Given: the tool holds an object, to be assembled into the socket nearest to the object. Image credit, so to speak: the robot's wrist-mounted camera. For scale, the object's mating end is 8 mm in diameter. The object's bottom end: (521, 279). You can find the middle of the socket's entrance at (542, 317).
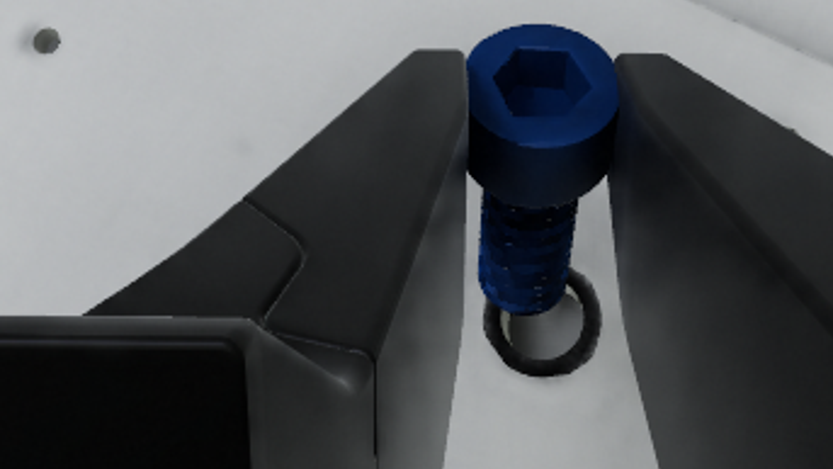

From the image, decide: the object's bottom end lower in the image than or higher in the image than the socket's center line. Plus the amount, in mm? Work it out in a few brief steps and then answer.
Bottom at (521, 279), socket at (542, 317)
Gap along the axis ≈ 23.0 mm
Pushed straight in, it lands at (540, 314)
Its miss has a component of 2.7 px toward the top of the picture
Scale that way ≈ 9.57 px/mm
Offset = 2.7 / 9.57 = 0.3 mm
Answer: Higher, 0.3 mm
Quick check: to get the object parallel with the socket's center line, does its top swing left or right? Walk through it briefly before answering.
Bottom at (521, 279)
20 mm back along its center line: (535, 144)
If it were straight, that would be at (500, 237)
The difference has a component of 35.2 px right
At about 12.64 px/mm, that's 35.2 / 12.64 = 2.8 mm
Its top leans asin(2.8 / 20) = 8° that way, so its bottom points left
Answer: Left
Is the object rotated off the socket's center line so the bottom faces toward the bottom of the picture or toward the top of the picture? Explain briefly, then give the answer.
Bottom at (521, 279)
20 mm back along its center line: (535, 144)
If it were straight, that would be at (500, 237)
The difference has a component of 96.0 px toward the top of the picture
At about 12.45 px/mm, that's 96.0 / 12.45 = 7.7 mm
Its top leans asin(7.7 / 20) = 23° that way, so its bottom points toward the bottom of the picture
Answer: Down
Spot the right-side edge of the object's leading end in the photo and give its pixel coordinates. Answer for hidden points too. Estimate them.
(566, 281)
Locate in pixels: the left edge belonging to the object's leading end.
(477, 276)
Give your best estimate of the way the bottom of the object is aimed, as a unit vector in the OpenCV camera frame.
[0.00, 0.68, 0.73]
